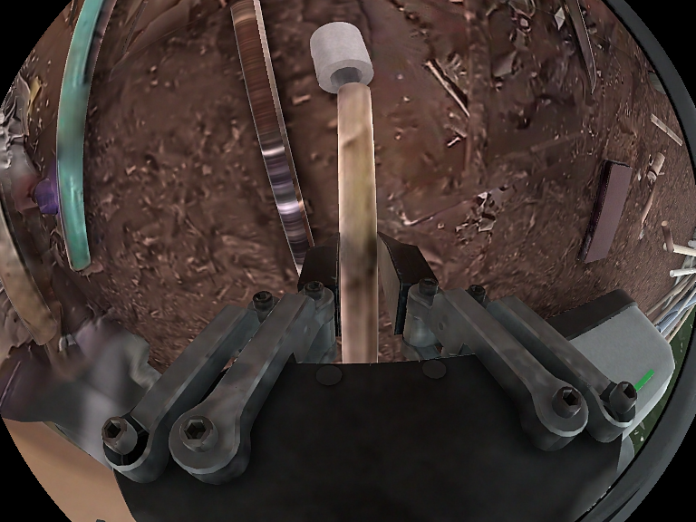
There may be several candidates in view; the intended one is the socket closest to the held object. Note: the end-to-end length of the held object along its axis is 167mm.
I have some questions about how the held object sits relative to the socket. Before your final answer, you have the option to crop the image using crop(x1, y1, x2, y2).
crop(240, 30, 430, 220)
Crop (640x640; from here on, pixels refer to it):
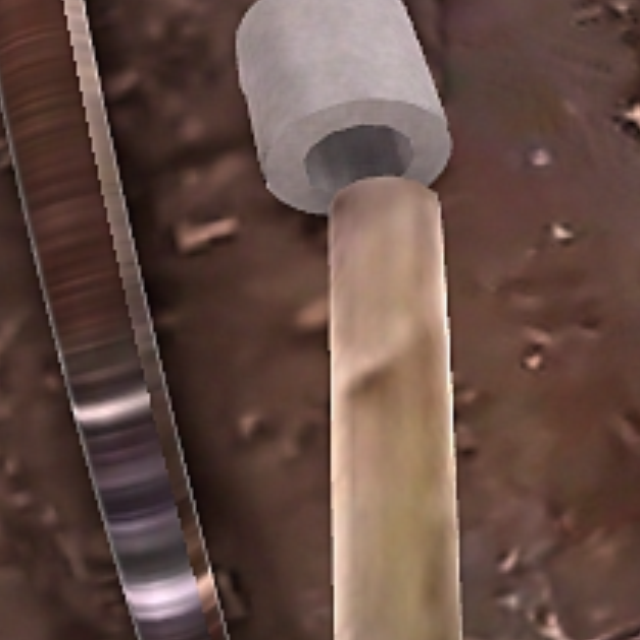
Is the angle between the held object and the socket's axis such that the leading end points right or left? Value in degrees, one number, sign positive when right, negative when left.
10.0
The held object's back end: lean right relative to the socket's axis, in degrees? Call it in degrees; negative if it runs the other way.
-10.0
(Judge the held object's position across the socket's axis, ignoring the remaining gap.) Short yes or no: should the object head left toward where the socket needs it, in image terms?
Yes
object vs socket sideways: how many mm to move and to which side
2.2 mm, left
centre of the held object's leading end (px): x=385, y=207
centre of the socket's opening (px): x=358, y=160
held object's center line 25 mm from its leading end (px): x=389, y=332
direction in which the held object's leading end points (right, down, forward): [-0.02, -1.00, -0.02]
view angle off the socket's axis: 50.4°
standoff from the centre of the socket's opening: 11.3 mm
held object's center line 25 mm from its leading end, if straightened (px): x=417, y=328
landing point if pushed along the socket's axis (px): x=371, y=159
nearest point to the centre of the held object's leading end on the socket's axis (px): x=371, y=208
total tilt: 10.0°
